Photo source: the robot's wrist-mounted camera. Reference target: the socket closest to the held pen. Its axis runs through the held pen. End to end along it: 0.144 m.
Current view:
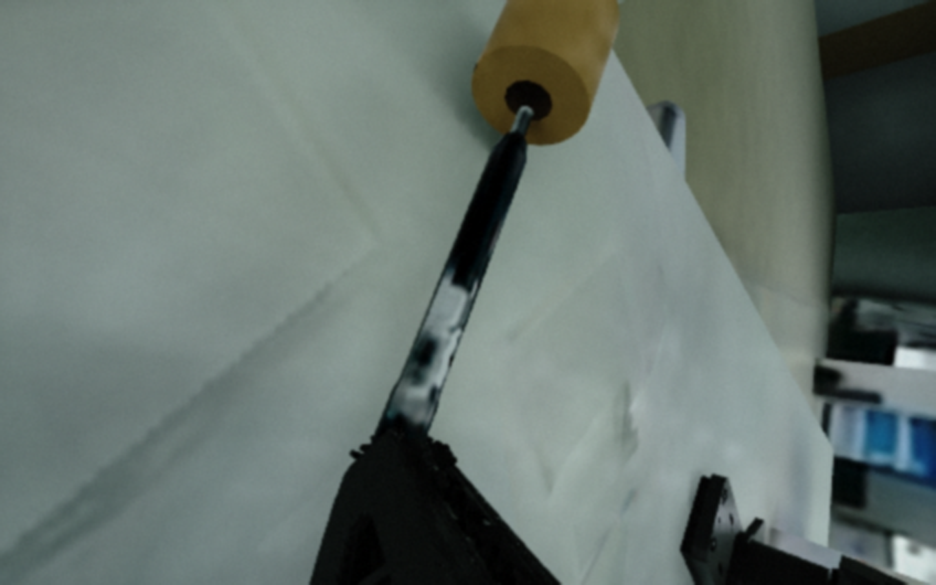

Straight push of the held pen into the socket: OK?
Yes. It's lined up and straight, so guide it straight in.
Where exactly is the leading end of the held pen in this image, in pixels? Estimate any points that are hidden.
x=526, y=112
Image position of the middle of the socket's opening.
x=528, y=101
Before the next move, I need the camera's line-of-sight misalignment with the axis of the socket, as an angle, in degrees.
46
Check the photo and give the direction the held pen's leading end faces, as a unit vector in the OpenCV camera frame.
[0.33, -0.89, 0.32]
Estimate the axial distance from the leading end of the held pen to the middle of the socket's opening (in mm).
2.3
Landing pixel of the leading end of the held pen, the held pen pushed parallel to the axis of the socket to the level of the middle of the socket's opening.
x=528, y=106
